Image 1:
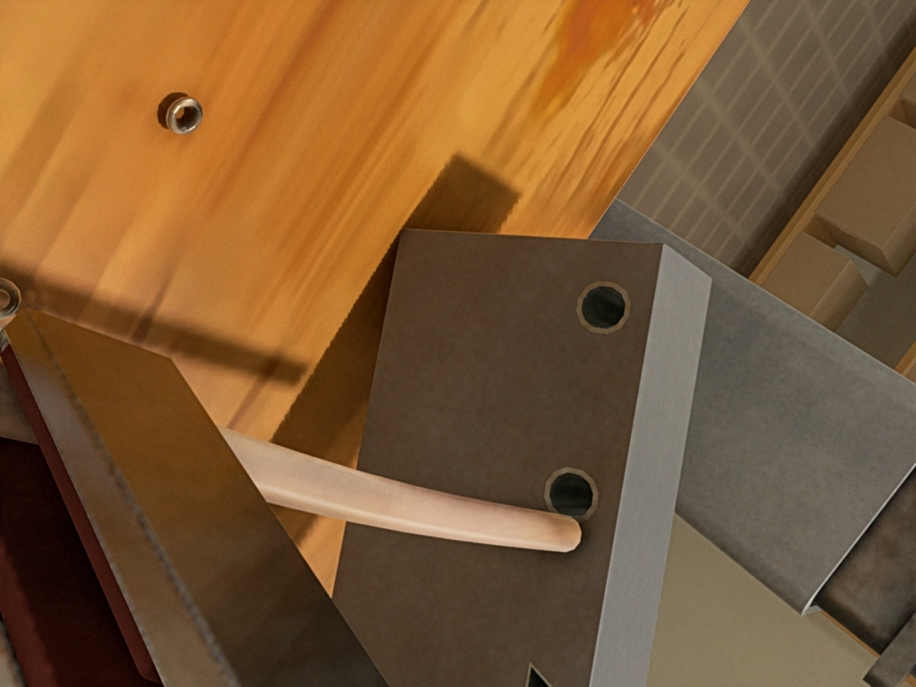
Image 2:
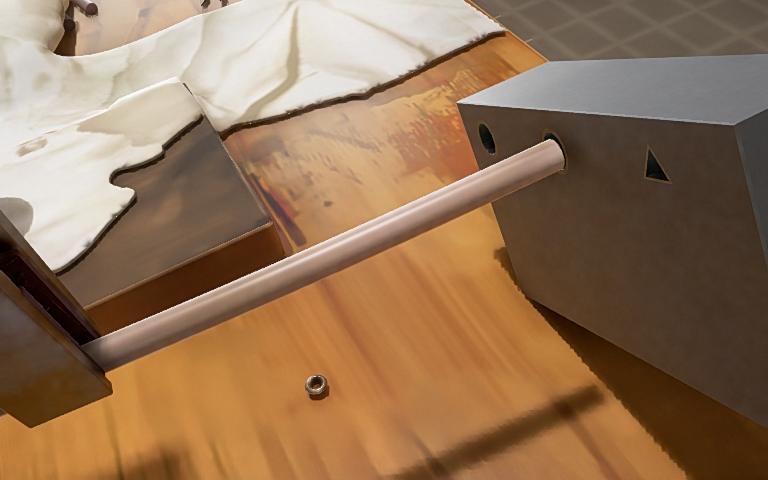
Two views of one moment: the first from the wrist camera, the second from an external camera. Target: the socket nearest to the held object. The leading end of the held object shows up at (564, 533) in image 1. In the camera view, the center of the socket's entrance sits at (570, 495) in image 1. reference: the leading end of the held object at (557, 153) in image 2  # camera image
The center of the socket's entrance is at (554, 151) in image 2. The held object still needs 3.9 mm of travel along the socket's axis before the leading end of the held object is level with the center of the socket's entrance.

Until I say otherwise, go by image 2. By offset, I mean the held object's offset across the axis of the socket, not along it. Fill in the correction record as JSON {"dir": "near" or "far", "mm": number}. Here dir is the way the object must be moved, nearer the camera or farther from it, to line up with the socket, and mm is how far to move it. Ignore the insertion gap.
{"dir": "far", "mm": 9}
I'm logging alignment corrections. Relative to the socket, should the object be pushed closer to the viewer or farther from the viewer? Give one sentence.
It should be pushed farther from the viewer.
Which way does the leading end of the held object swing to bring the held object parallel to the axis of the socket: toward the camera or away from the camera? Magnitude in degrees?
Away, 3°
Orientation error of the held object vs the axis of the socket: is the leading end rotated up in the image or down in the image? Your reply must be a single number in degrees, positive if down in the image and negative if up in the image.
1
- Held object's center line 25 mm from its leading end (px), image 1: (518, 527)
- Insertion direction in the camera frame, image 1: [0.51, 0.16, 0.84]
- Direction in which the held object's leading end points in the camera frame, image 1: [0.50, 0.22, 0.84]
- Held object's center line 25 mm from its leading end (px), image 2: (477, 188)
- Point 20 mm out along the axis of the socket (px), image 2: (495, 179)
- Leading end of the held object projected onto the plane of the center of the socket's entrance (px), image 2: (569, 148)
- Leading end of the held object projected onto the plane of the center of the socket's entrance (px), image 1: (571, 533)
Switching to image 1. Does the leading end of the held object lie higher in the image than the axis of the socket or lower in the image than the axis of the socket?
Lower
